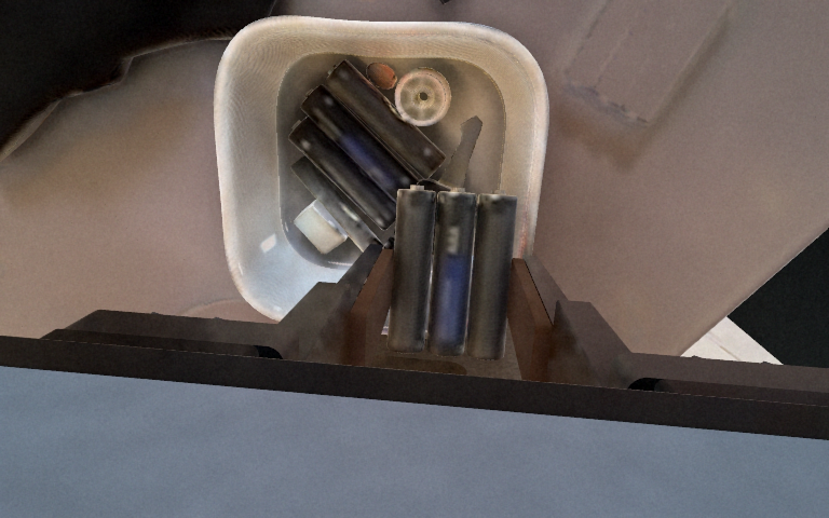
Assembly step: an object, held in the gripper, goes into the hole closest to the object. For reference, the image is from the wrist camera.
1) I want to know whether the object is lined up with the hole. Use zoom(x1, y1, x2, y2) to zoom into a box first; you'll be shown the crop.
zoom(250, 130, 610, 490)
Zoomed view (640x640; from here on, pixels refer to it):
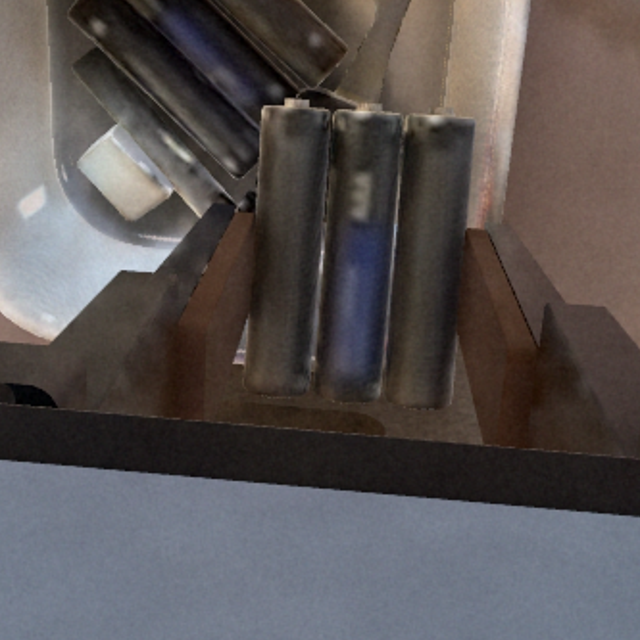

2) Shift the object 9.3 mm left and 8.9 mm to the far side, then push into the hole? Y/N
No. Swing the object's back end 14 deg to the near side, pivoting on its leading end. Then make that move, and push it straight in.
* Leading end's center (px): [346, 396]
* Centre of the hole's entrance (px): [285, 423]
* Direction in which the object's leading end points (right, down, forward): [-0.07, 0.99, 0.13]
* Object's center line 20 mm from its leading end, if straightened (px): [356, 276]
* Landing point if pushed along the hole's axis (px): [341, 459]
